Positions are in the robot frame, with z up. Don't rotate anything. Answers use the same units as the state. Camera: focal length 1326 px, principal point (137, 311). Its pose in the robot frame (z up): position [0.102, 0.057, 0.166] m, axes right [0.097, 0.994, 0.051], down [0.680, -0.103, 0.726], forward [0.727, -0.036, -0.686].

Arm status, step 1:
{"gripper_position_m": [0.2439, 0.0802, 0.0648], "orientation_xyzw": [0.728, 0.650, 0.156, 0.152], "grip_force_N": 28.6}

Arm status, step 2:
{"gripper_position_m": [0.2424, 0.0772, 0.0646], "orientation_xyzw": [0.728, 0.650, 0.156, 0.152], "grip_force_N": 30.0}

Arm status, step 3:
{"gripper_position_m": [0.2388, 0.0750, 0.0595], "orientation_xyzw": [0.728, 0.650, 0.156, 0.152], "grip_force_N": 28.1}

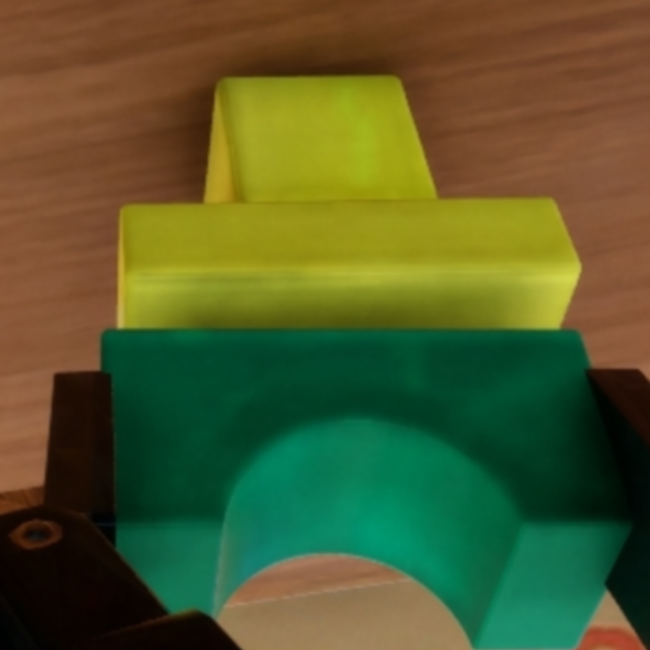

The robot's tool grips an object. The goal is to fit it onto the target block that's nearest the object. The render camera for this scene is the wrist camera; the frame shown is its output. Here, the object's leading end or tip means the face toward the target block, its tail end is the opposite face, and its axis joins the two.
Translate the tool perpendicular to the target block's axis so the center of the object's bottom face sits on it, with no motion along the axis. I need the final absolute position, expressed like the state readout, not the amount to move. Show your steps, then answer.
Now at [0.2388, 0.0750, 0.0595]
Move by [-0.0008, 0.0033, 0.0000]
x: 0.2388 - 0.0008 = 0.2380
y: 0.0750 + 0.0033 = 0.0783
z: 0.0595 + 0.0000 = 0.0595
So: [0.2380, 0.0783, 0.0595]
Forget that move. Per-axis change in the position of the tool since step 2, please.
[-0.0036, -0.0022, -0.0051]
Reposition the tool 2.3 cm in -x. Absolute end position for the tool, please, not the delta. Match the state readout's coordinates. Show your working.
Now at [0.2388, 0.0750, 0.0595]
Move by [-0.0230, 0.0000, 0.0000]
x: 0.2388 - 0.0230 = 0.2158
y: 0.0750 + 0.0000 = 0.0750
z: 0.0595 + 0.0000 = 0.0595
So: [0.2158, 0.0750, 0.0595]
